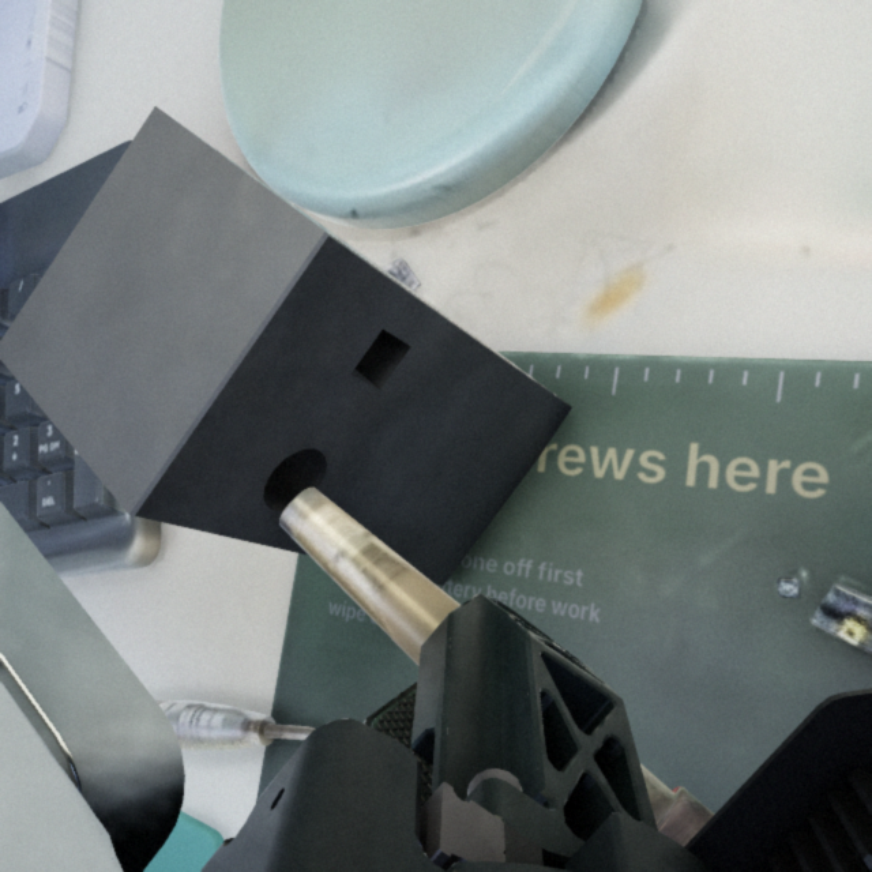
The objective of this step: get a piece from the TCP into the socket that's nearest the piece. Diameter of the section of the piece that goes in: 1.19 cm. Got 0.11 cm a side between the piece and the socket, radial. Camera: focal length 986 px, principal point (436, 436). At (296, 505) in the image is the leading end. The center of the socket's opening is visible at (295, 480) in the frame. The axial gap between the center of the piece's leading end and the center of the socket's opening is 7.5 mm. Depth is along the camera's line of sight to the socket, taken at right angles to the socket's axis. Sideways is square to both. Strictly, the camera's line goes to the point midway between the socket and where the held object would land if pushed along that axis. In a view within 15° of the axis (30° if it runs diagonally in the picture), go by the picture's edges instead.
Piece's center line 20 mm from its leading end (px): (378, 580)
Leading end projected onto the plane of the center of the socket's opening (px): (272, 481)
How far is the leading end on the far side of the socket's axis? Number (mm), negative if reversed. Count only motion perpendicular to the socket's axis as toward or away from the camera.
-5
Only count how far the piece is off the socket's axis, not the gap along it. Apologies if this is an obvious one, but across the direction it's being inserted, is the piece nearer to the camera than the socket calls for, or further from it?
nearer
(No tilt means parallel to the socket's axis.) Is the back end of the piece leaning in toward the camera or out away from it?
away
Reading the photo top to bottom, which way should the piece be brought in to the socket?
Toward the top
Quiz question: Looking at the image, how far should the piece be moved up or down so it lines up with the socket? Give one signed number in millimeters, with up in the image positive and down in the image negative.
+3 mm
